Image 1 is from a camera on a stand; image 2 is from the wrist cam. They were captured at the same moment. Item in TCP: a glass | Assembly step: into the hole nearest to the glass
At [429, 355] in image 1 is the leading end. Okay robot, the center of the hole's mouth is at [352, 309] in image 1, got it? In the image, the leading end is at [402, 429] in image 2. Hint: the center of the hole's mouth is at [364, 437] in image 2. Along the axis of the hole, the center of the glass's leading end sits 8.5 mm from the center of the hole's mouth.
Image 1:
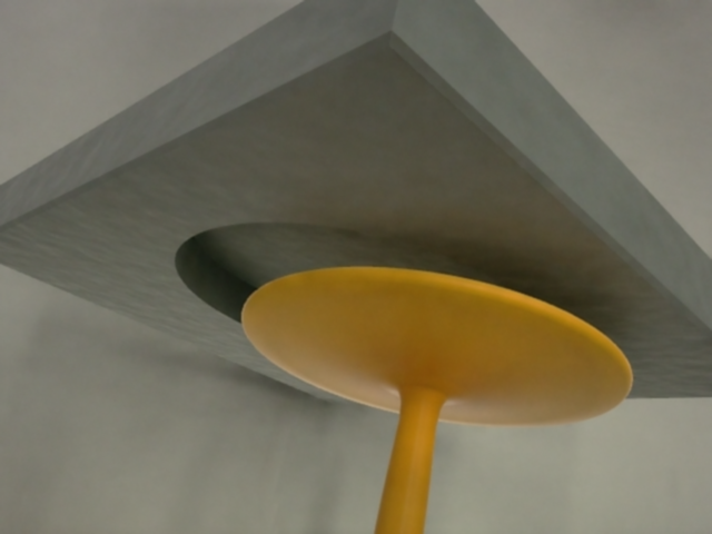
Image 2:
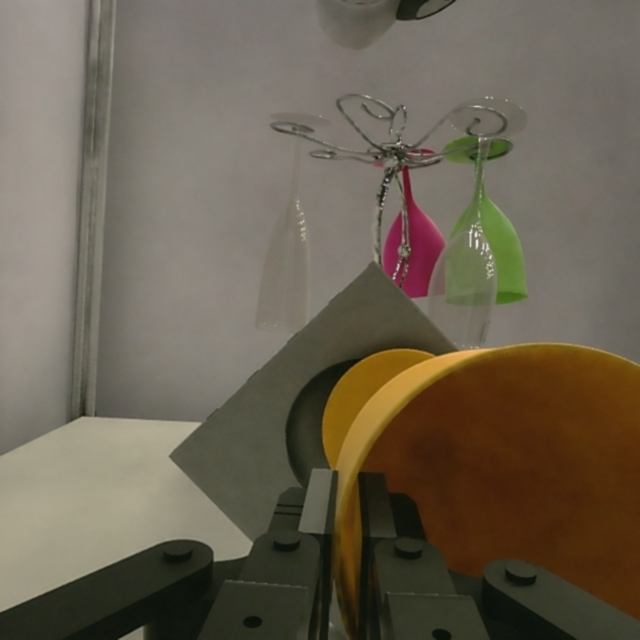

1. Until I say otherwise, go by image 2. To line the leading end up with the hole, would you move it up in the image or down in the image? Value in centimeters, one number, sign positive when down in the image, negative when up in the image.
0.53
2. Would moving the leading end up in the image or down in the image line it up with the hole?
down
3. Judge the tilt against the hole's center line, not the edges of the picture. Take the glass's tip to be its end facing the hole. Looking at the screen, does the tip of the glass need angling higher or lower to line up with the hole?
Higher
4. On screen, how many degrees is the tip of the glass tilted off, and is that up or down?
3.3°, down
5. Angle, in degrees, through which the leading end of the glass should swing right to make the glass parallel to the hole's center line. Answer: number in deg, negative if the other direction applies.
-0.3
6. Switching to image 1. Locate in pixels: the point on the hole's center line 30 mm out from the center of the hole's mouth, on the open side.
[322, 450]
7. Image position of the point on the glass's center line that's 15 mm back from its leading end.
[416, 429]
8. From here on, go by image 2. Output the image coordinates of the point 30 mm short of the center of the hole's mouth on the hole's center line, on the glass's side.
[371, 452]
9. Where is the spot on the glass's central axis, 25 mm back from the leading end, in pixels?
[412, 438]
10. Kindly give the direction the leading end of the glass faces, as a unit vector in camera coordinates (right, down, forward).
[-0.03, 0.03, 1.00]
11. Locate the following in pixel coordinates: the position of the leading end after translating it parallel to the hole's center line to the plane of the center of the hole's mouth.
[399, 426]
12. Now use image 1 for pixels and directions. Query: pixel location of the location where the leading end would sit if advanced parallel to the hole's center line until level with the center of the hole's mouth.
[435, 316]
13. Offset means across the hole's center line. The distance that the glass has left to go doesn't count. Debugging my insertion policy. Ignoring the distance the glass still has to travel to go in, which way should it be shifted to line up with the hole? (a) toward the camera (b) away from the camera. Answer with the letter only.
b
